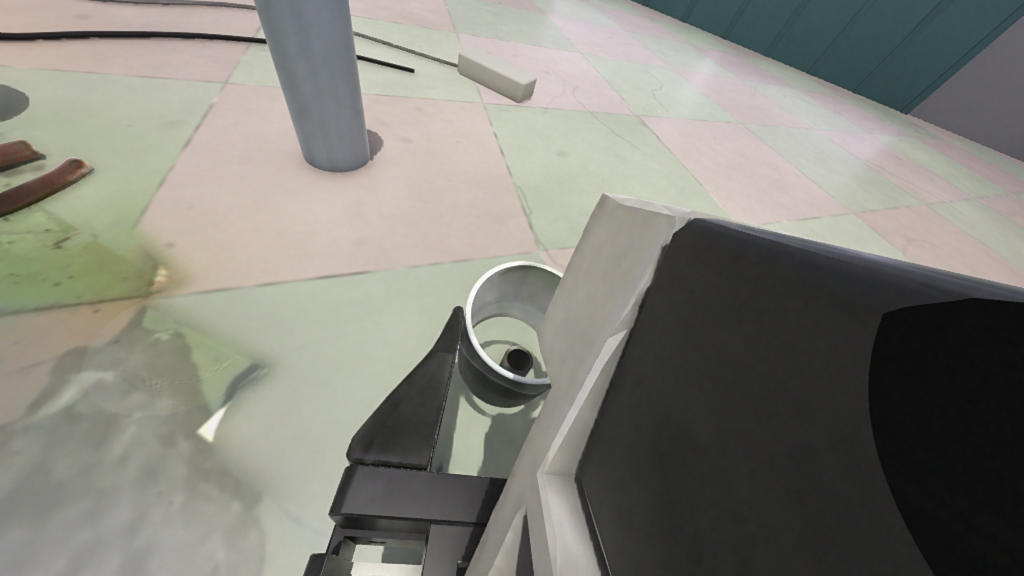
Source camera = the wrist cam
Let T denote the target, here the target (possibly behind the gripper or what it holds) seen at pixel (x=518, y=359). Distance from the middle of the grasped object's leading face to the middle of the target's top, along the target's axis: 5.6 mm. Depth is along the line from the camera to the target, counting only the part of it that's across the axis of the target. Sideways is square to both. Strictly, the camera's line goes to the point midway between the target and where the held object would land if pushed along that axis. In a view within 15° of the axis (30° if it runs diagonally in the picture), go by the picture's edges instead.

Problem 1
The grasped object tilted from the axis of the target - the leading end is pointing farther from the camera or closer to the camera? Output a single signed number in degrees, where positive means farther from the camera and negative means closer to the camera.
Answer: 8
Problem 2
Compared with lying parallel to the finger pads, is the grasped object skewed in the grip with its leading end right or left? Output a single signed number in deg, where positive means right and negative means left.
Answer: 0
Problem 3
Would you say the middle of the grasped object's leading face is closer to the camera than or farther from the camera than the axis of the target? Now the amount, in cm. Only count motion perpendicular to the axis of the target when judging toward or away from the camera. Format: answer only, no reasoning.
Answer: Closer, 0.61 cm
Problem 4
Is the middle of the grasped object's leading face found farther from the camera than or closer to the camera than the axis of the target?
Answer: Closer
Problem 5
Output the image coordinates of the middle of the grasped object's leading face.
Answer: [505, 357]
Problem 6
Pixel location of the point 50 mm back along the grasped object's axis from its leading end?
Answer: [527, 324]
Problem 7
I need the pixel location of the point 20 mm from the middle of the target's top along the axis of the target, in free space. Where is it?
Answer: [527, 343]
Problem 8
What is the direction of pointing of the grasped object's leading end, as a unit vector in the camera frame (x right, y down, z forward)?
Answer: [-0.21, 0.48, 0.85]
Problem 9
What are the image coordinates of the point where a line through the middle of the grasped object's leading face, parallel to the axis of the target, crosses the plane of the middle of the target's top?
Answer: [503, 361]
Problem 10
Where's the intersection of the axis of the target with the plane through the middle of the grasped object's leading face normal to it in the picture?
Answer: [521, 355]
